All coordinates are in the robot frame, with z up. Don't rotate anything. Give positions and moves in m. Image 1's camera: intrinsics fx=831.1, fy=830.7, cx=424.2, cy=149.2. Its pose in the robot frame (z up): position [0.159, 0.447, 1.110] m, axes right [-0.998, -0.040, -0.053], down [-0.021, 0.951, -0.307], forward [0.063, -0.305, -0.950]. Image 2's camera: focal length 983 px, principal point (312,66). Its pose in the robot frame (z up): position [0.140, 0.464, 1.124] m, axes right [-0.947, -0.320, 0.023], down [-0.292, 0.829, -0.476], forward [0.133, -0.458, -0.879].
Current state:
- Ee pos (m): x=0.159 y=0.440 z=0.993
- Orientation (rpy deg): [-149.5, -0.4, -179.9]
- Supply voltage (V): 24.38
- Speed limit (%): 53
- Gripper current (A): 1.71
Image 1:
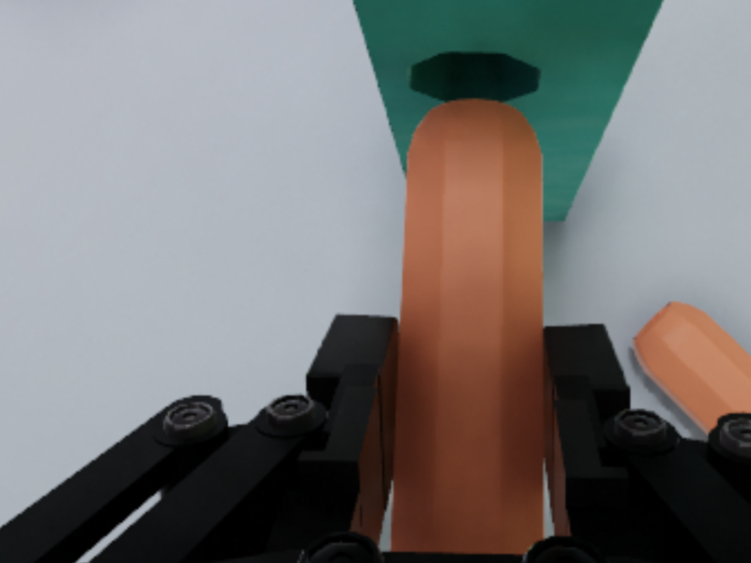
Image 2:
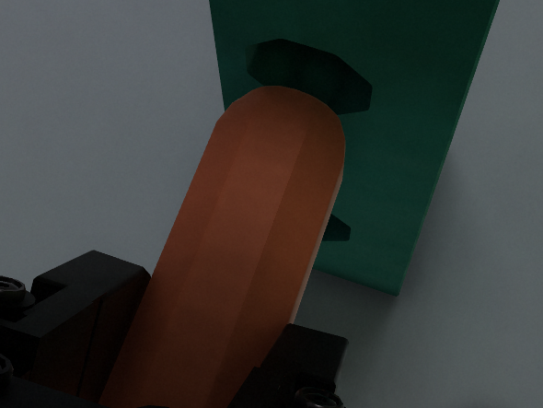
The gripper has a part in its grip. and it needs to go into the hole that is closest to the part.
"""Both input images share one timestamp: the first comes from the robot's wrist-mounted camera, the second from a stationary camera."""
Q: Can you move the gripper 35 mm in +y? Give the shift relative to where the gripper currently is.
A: x=0.000 y=0.035 z=0.000
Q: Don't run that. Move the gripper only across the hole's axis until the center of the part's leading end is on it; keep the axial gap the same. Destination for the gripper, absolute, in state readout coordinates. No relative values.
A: x=0.159 y=0.440 z=0.990
